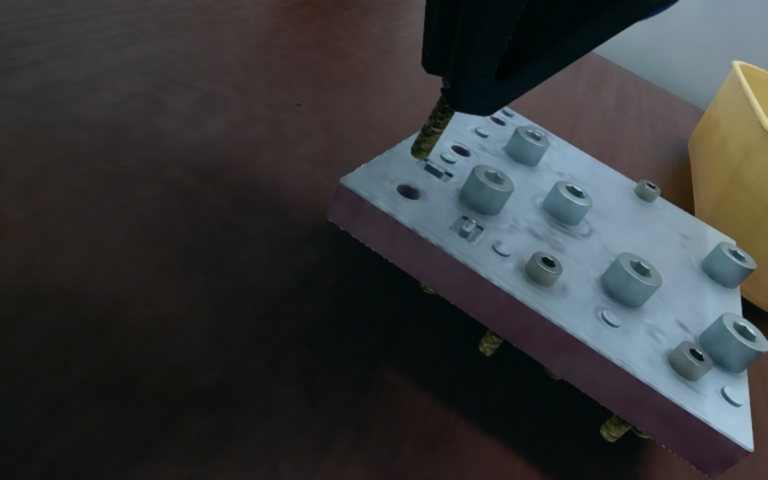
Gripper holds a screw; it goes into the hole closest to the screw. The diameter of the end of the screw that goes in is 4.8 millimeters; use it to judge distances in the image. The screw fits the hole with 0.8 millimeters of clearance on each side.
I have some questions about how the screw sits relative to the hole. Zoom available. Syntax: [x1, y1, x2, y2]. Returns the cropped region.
[310, 90, 490, 270]
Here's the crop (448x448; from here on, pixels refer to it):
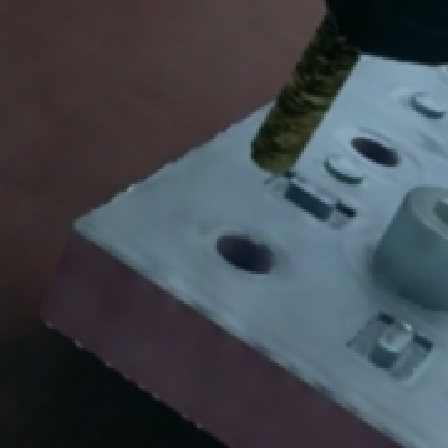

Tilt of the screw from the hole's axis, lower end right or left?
left

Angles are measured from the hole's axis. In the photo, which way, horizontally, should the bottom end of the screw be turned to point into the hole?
Right

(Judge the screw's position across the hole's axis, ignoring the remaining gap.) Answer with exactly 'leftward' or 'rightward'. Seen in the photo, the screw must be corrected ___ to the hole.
rightward

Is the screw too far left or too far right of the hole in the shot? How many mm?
Left, 2.0 mm

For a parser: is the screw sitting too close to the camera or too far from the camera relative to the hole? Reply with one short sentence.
It is too close to the camera.

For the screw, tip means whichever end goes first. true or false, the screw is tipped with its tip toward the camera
false

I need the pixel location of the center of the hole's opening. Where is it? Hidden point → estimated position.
(245, 252)

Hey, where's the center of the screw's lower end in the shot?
(267, 163)

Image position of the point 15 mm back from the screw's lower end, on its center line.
(339, 41)

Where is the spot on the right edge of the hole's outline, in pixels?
(273, 266)

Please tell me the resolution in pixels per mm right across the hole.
9.5

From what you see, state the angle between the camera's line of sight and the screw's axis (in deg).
60°

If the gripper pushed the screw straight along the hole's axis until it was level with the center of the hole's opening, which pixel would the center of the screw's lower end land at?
(224, 251)

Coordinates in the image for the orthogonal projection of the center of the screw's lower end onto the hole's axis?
(288, 164)
